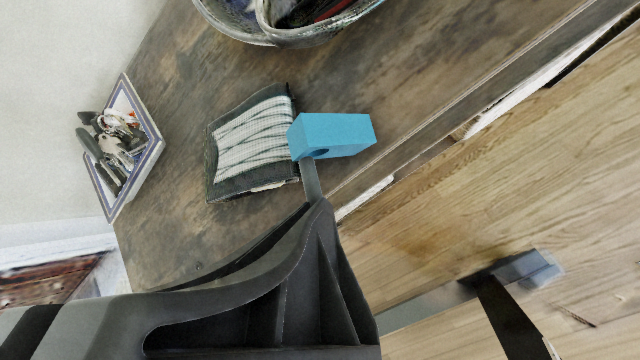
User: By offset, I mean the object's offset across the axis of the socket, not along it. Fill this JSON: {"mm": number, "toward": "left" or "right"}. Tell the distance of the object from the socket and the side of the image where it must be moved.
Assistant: {"mm": 9.1, "toward": "right"}
